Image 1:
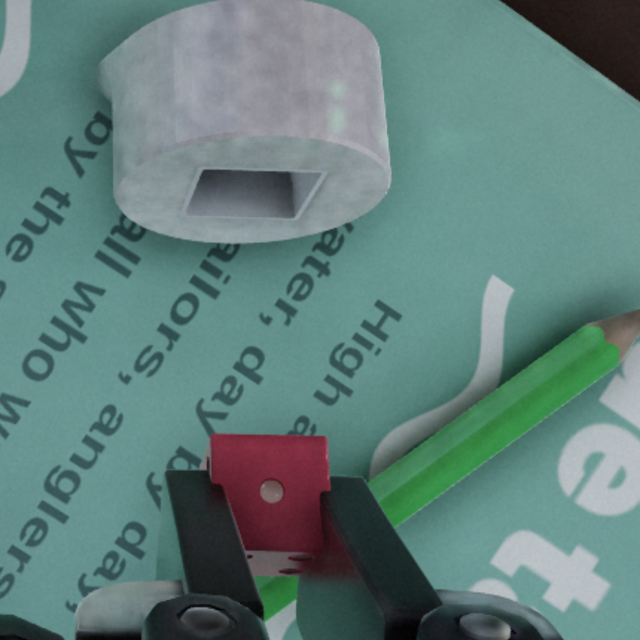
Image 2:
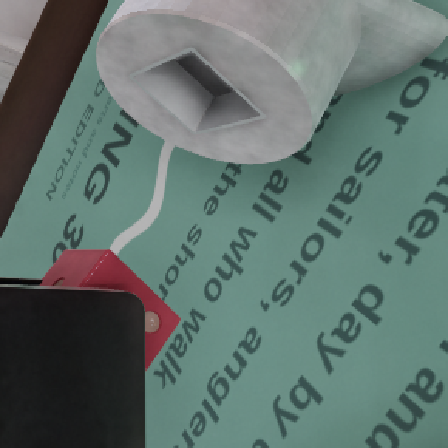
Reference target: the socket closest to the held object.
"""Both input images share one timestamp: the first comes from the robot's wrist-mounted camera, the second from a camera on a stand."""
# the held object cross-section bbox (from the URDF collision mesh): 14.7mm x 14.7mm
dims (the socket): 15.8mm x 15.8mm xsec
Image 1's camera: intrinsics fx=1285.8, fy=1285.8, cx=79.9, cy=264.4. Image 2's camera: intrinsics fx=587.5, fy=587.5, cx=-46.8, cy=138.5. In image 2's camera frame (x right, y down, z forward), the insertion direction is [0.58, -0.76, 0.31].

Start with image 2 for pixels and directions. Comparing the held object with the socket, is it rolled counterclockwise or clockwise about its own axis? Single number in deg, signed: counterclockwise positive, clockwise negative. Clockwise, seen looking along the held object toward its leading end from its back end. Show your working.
Across its leading end, its midline runs from [85, 247] to [154, 313]
Matched to the socket, that would run from [87, 247] to [152, 313]
So it's rolled about 3° counterclockwise
Answer: 3
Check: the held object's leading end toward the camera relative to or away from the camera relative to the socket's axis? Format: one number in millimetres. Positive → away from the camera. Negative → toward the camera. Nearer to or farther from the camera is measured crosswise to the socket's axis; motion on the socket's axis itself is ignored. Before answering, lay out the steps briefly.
Image 2: leading end at [120, 280], socket at [192, 95]
Image 1: leading end at [260, 451], socket at [250, 194]
Let g be the gap along the axis, d the offset away from image 2's camera, and s the offset to the right in image 2
s ≈ 5.1 mm
In image 2 it looks 29.3 mm out along the axis: 0.83 g + 0.56 d - 0.02 s = 29.3
In image 1 it looks -0.5 mm across the axis (right is positive): -0.97 d + 0.26 s = -0.5
Solving: g = 34.2 mm, d = 1.9 mm
Answer: 1.9
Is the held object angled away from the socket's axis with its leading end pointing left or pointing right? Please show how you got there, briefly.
Leading end at [120, 280]
10 mm back along its center line: [81, 333]
If it were straight, that would be at [86, 337]
The difference has a component of 6.9 px left
At about 7.26 px/mm, that's 6.9 / 7.26 = 1.0 mm
Its back end leans asin(1.0 / 10) = 6° that way, so its leading end points right
Answer: right
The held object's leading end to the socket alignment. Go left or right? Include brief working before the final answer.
Leading end at [120, 280], socket at [192, 95]
Gap along the axis ≈ 34.1 mm
Pushed straight in, it lands at [218, 114]
Its miss has a component of 31.5 px right
Scale that way ≈ 6.23 px/mm
Offset = 31.5 / 6.23 = 5.1 mm
Answer: left
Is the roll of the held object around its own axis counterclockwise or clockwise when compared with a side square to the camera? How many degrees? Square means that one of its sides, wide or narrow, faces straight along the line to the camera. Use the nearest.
24° clockwise
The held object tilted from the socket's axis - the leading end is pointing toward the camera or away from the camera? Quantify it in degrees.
1° away
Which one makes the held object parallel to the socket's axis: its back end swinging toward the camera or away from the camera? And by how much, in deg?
1° away
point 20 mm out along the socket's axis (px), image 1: [258, 335]
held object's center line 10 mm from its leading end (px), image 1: [264, 526]
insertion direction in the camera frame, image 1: [0.00, -0.94, 0.34]
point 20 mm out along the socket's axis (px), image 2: [136, 186]
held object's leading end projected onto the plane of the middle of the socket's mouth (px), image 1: [248, 210]
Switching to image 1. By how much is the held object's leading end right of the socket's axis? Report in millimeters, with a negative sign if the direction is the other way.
-0.4
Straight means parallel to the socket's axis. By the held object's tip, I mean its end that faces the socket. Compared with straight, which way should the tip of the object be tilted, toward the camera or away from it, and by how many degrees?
Toward the camera, 6°
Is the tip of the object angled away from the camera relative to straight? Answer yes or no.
yes
